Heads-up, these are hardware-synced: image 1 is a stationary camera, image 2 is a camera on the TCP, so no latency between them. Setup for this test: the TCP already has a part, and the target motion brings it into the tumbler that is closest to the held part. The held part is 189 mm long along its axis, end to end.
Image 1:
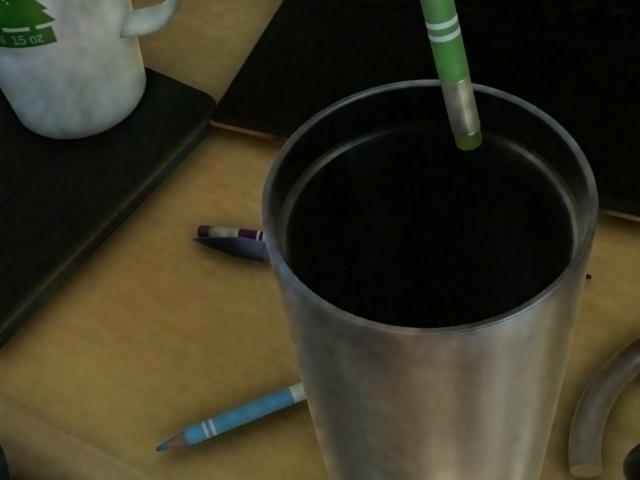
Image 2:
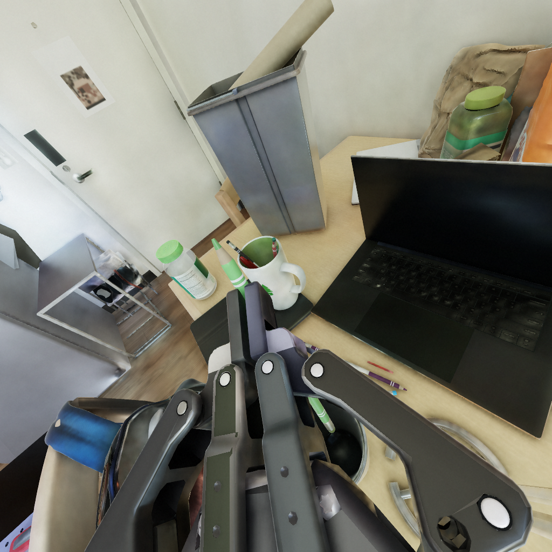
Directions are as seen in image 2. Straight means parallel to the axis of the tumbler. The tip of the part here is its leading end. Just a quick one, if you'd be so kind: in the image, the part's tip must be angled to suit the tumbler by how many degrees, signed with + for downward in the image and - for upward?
-16°

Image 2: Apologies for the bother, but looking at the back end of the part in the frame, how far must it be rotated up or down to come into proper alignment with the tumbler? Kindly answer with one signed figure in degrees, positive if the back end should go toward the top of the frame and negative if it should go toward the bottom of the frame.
-16°

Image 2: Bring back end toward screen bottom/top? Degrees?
Toward screen bottom, 16°

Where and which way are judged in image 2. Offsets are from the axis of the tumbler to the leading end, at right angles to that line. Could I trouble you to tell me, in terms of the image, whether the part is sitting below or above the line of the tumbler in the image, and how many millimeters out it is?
Above, 4.3 mm

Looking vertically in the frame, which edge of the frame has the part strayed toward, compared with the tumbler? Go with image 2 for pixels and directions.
The top edge

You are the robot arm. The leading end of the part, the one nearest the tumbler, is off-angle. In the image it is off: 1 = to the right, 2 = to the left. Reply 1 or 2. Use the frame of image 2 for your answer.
1

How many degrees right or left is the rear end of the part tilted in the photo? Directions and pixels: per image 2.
5° left.

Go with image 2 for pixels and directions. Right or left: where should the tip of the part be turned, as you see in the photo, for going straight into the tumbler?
left

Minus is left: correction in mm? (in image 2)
-13.2 mm
